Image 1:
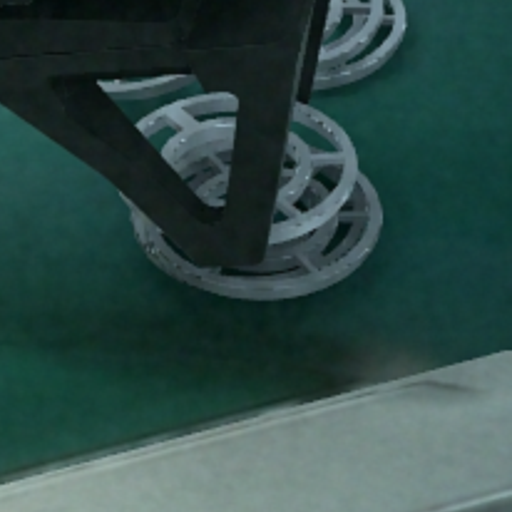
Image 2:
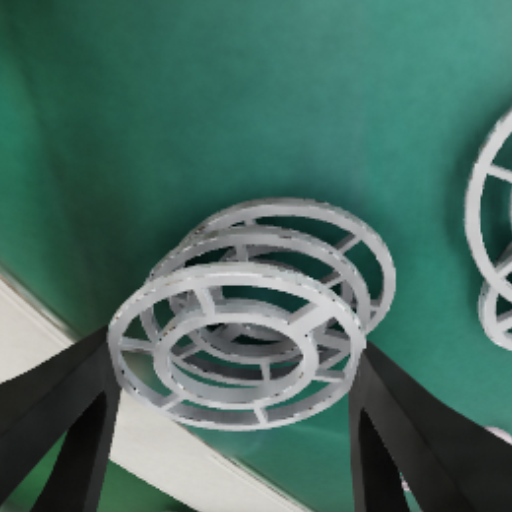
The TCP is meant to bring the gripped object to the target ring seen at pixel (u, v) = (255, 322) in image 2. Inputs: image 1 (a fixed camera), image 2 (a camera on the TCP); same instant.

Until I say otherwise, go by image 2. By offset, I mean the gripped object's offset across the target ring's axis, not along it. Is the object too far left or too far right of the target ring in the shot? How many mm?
Left, 4.0 mm

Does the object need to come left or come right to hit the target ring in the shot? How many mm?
Right, 4.0 mm

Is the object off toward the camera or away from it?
toward
